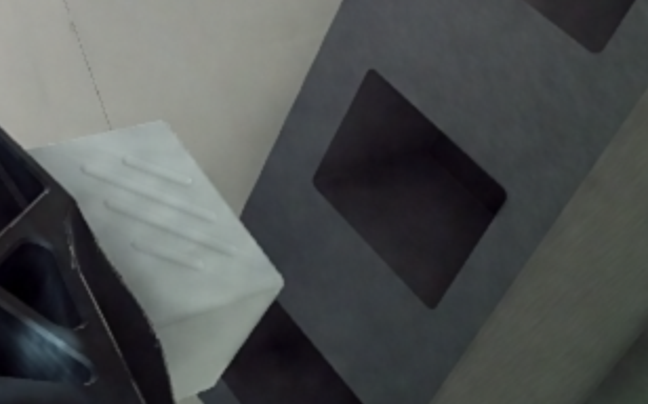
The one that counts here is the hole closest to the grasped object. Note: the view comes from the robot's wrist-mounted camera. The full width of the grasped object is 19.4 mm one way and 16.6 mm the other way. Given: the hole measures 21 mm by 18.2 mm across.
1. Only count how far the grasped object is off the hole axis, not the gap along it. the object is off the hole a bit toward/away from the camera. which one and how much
toward, 5.0 mm
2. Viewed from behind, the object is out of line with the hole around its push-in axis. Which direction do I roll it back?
Counterclockwise
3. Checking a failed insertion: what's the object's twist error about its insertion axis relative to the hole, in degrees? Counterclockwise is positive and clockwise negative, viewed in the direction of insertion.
-6°
